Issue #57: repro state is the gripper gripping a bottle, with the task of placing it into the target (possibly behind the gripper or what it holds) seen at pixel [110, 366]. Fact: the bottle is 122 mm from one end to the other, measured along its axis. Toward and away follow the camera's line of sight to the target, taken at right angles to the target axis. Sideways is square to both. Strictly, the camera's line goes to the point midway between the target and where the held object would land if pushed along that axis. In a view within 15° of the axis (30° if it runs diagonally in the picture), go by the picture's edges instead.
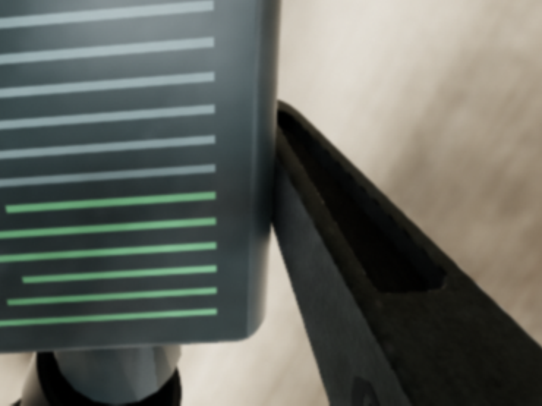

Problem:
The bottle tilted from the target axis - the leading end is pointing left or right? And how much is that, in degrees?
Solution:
Right, 18 degrees
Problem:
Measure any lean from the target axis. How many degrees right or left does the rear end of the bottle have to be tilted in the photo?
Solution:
18° right.
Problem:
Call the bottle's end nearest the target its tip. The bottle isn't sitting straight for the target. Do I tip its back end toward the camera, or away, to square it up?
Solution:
Away
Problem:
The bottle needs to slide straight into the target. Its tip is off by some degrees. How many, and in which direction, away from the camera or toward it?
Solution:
15 degrees, away from the camera.
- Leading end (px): (117, 333)
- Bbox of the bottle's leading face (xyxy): [53, 275, 183, 405]
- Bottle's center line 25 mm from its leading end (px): (108, 262)
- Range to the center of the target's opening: 16.6 cm
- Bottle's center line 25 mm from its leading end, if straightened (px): (150, 254)
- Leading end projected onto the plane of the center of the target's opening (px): (107, 358)
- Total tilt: 23 degrees
